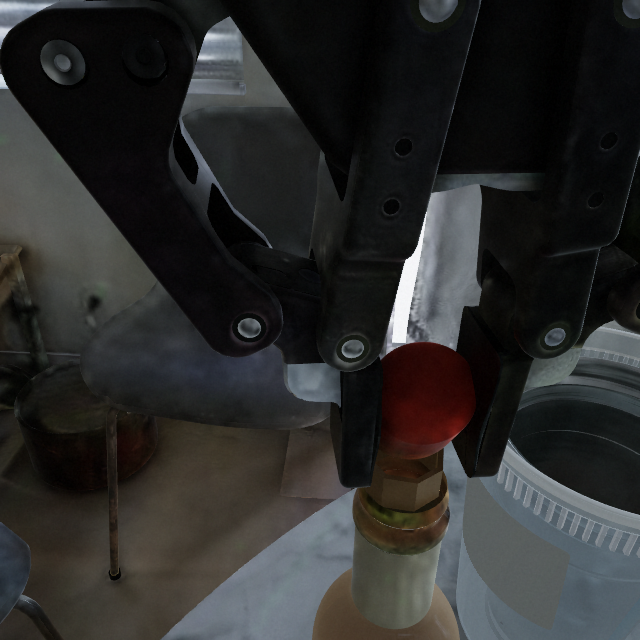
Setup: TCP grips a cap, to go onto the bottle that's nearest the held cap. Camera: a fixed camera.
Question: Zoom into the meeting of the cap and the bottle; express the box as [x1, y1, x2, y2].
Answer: [260, 350, 490, 580]
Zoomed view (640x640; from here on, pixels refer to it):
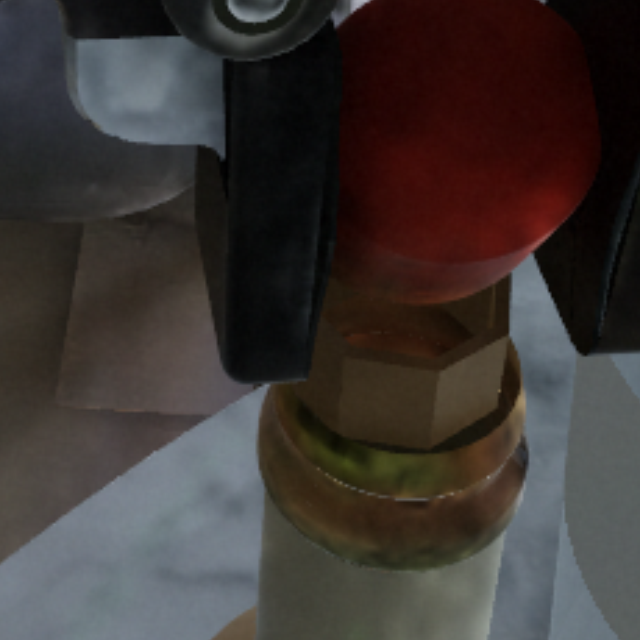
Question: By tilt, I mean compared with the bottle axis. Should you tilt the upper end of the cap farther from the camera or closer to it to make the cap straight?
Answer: farther
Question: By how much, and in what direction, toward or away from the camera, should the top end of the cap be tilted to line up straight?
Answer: 30° away from the camera
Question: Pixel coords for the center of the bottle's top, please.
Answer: [400, 284]
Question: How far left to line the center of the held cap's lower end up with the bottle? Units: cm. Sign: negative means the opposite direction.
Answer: 0.03
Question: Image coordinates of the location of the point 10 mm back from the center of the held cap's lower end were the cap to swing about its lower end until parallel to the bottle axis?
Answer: [429, 73]
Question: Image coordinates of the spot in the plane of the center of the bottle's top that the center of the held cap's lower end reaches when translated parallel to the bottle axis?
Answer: [404, 275]
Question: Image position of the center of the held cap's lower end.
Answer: [418, 165]
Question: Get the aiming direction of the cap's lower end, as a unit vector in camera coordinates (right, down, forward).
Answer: [-0.05, 0.46, 0.89]
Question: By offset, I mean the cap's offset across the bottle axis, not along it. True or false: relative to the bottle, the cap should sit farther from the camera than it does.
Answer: False
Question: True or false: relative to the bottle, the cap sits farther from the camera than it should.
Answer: True
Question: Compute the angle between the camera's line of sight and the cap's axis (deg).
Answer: 22°
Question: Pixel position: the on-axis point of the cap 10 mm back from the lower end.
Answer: [440, 126]
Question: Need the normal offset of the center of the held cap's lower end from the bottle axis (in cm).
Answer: 0.12 cm
